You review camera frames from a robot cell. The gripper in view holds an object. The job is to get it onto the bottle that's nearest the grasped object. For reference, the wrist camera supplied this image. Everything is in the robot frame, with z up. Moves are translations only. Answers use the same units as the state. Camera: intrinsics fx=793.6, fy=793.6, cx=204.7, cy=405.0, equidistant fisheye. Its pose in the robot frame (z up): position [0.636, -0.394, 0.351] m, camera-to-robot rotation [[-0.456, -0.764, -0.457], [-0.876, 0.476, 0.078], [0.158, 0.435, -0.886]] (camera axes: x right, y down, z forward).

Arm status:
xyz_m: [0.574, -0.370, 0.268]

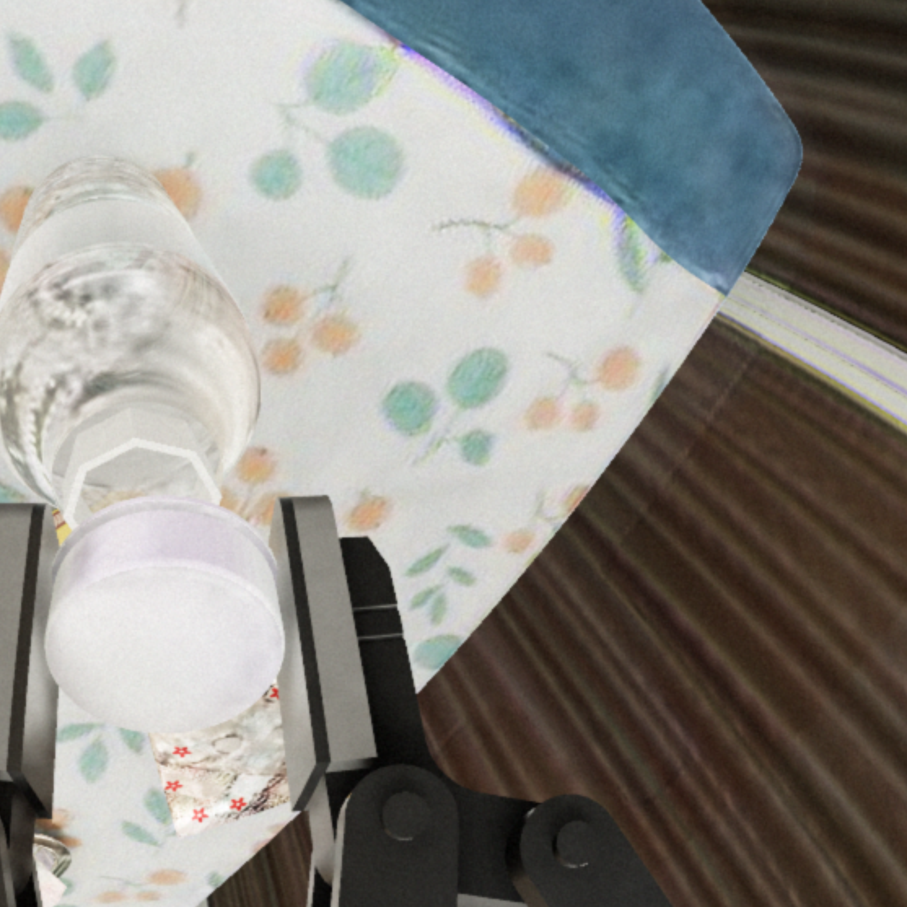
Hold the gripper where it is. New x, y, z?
[0.574, -0.370, 0.268]

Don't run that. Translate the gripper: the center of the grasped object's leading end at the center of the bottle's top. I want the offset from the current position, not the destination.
[-0.001, 0.001, -0.023]
